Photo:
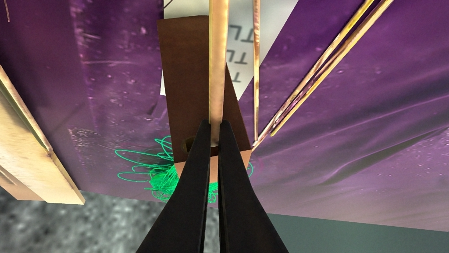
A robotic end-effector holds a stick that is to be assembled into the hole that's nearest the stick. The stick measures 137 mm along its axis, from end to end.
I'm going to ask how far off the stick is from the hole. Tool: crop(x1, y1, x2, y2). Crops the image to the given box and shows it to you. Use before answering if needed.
crop(160, 90, 270, 200)
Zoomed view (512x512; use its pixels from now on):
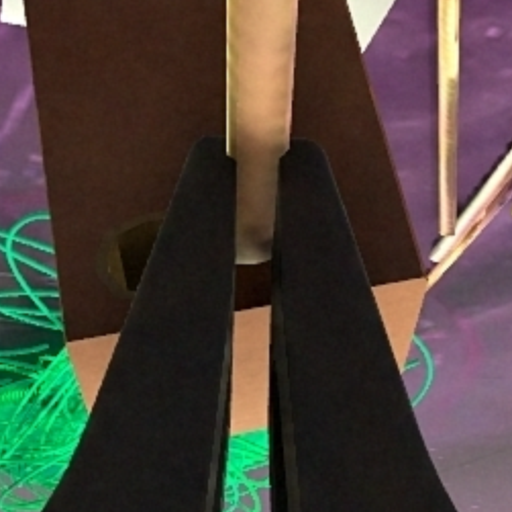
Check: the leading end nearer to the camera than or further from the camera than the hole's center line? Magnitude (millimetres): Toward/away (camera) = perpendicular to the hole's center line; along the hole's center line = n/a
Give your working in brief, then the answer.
Leading end at x=254, y=249, hole at x=160, y=255
Gap along the axis ≈ 3.7 mm
Pushed straight in, it lands at x=254, y=268
Its miss has a component of 20.4 px nearer to the camera
Scale that way ≈ 9.88 px/mm
Offset = 20.4 / 9.88 = 2.1 mm
So: Nearer, 2.1 mm
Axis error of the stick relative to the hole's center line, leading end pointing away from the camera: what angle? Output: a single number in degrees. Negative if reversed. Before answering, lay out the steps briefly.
Leading end at x=254, y=249
30 mm back along its center line: x=260, y=51
If it were straight, that would be at x=255, y=47
The difference has a component of 4.3 px nearer to the camera
At about 12.15 px/mm, that's 4.3 / 12.15 = 0.4 mm
Its rear end leans asin(0.4 / 30) = 1° that way, so its leading end points further from the camera
So: 1
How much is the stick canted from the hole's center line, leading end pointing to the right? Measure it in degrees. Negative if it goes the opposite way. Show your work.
Leading end at x=254, y=249
30 mm back along its center line: x=260, y=51
If it were straight, that would be at x=255, y=47
The difference has a component of 5.4 px to the right
At about 14.87 px/mm, that's 5.4 / 14.87 = 0.4 mm
Its rear end leans asin(0.4 / 30) = 1° that way, so its leading end points to the left
So: -1
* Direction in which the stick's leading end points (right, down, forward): [-0.05, 0.50, 0.87]
